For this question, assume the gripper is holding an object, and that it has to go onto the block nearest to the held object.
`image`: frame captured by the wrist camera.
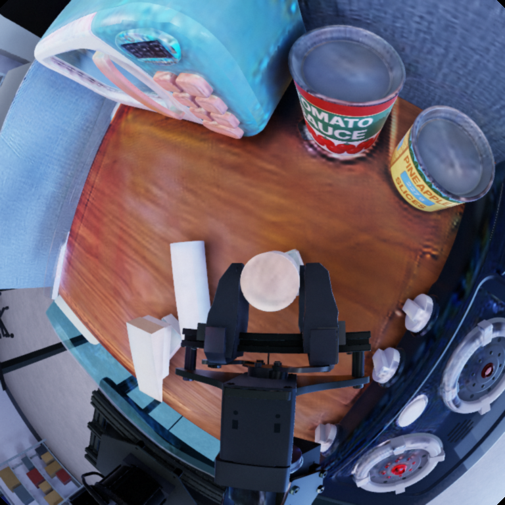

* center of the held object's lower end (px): (274, 275)
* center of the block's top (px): (282, 278)
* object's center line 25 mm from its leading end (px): (270, 281)
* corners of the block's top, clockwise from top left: (254, 266), (296, 250), (311, 290), (269, 305)
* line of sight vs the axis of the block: 13°
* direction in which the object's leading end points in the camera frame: [0.18, -0.03, 0.98]
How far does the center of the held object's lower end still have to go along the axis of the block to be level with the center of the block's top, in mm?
Hard to tell when looking along the axis: probably 8 to 26 mm. A side view would help.
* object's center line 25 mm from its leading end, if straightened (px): (265, 281)
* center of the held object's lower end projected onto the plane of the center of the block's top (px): (280, 271)
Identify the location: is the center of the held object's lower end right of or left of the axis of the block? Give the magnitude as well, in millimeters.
left, 1.9 mm
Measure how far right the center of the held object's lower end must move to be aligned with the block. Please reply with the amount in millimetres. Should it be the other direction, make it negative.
+1.9
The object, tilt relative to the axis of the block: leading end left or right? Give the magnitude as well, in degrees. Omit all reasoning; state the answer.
left, 6°
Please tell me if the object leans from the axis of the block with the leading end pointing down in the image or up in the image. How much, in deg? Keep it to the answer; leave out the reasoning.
down, 1°
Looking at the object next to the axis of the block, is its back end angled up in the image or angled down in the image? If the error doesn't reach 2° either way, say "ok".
ok
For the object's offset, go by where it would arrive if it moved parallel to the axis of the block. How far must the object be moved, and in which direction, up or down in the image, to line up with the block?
4.9 mm down
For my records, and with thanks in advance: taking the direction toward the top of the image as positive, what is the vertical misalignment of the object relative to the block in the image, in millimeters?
+4.9 mm
